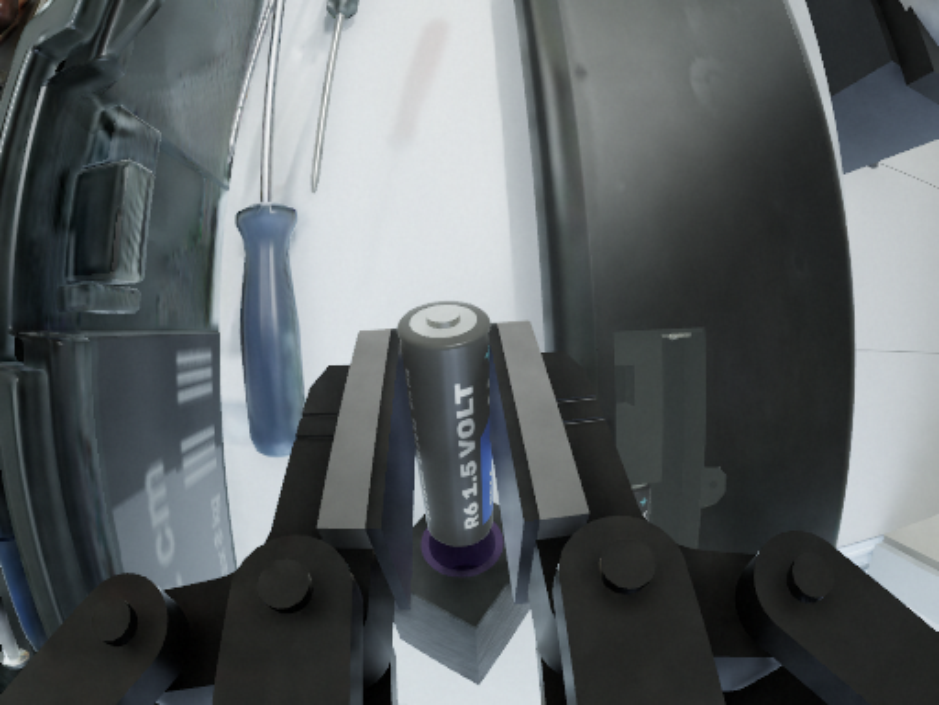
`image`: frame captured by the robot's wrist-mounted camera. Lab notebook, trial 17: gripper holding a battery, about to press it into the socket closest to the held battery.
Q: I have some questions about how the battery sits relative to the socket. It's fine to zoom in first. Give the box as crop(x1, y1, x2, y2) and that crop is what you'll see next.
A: crop(300, 270, 670, 640)
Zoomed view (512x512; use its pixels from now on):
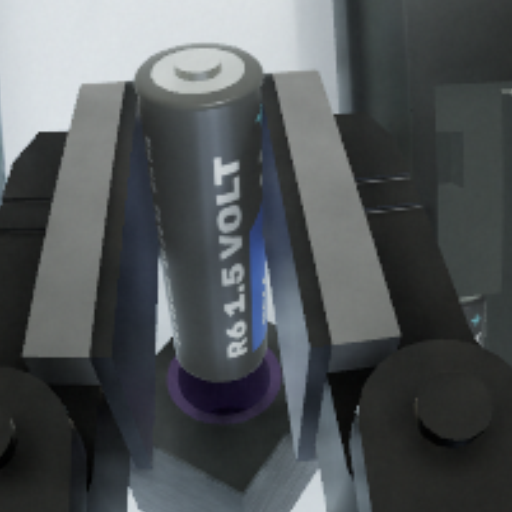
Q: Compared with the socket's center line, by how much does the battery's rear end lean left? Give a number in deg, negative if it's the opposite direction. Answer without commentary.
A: 0
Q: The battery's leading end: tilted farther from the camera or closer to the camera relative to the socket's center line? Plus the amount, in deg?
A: 0°
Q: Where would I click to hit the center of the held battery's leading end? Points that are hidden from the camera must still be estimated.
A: (221, 347)
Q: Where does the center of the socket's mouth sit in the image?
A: (224, 376)
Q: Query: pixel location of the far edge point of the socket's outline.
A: (221, 340)
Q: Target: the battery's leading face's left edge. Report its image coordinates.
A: (175, 350)
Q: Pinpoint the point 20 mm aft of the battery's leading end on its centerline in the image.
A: (213, 257)
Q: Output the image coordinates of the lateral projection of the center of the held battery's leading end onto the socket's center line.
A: (222, 350)
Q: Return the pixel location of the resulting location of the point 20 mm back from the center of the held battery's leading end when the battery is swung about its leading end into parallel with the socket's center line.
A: (214, 258)
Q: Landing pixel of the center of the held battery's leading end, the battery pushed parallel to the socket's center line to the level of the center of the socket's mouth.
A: (223, 373)
